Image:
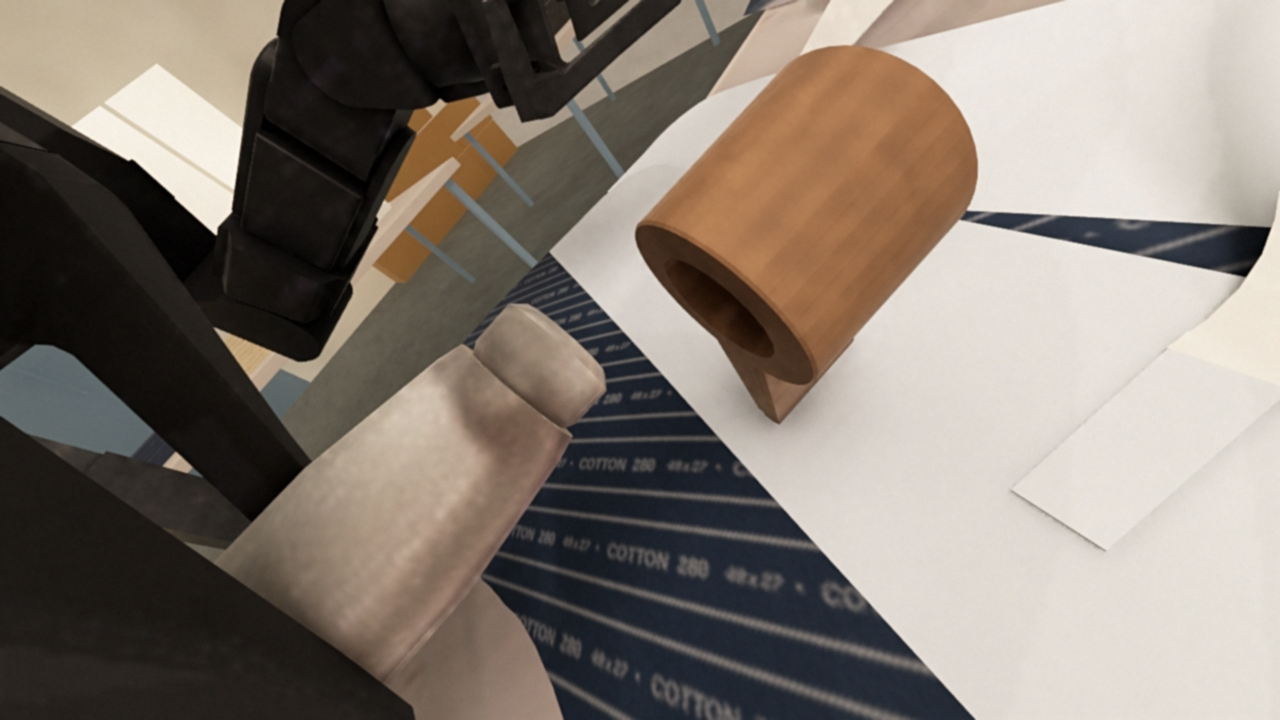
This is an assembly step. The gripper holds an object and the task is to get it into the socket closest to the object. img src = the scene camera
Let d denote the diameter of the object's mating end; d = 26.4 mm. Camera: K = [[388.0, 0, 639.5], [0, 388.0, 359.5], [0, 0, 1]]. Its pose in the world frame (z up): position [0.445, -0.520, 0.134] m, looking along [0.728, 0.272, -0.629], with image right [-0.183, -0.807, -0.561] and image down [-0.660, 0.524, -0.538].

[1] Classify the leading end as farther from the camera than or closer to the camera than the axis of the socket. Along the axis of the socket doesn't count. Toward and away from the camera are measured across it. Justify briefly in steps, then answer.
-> Leading end at (565, 340), socket at (716, 310)
Gap along the axis ≈ 24.1 mm
Pushed straight in, it lands at (656, 242)
Its miss has a component of 7.7 px closer to the camera
Scale that way ≈ 1.41 px/mm
Offset = 7.7 / 1.41 = 5.5 mm
So: Closer
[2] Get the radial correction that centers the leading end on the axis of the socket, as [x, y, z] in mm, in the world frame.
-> [-5.1, -2.1, -16.9]
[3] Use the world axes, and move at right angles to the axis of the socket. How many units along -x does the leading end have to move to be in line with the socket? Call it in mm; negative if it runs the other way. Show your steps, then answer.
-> Move right ≈ 17.0 mm, along [-0.54, -0.23, -0.81]
Move farther from the camera ≈ 5.4 mm, along [0.75, 0.31, -0.59]
x: 17.0 × -0.54 + 5.4 × 0.75 = -5.1 mm
So: 5.1
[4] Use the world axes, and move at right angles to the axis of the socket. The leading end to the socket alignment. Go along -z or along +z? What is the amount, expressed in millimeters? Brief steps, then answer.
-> Move right ≈ 17.0 mm, along [-0.54, -0.23, -0.81]
Move farther from the camera ≈ 5.4 mm, along [0.75, 0.31, -0.59]
z: 17.0 × -0.81 + 5.4 × -0.59 = -17.0 mm
So: -z, 17.0 mm
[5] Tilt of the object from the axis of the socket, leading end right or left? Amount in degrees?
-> Left, 2 degrees
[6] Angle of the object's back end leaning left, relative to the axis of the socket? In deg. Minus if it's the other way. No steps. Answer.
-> -2
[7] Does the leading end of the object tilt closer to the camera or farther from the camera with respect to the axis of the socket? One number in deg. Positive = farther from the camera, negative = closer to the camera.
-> 10
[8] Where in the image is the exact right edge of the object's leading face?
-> (611, 379)
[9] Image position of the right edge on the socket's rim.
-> (767, 358)
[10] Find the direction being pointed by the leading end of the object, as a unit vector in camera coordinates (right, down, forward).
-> [0.64, -0.75, 0.20]
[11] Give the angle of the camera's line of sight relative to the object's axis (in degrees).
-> 84 degrees
